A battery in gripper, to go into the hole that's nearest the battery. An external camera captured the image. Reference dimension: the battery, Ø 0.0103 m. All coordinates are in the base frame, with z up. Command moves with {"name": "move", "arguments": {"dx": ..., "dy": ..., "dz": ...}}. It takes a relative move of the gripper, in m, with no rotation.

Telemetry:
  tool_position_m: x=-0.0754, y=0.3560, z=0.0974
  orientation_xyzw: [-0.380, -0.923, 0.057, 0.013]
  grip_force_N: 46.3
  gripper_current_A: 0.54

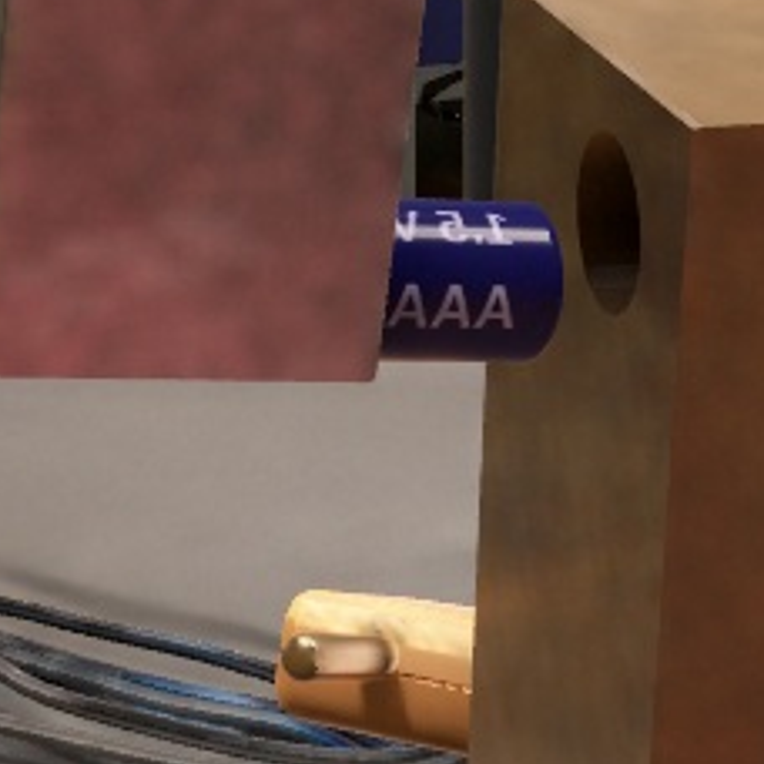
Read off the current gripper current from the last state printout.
0.54 A
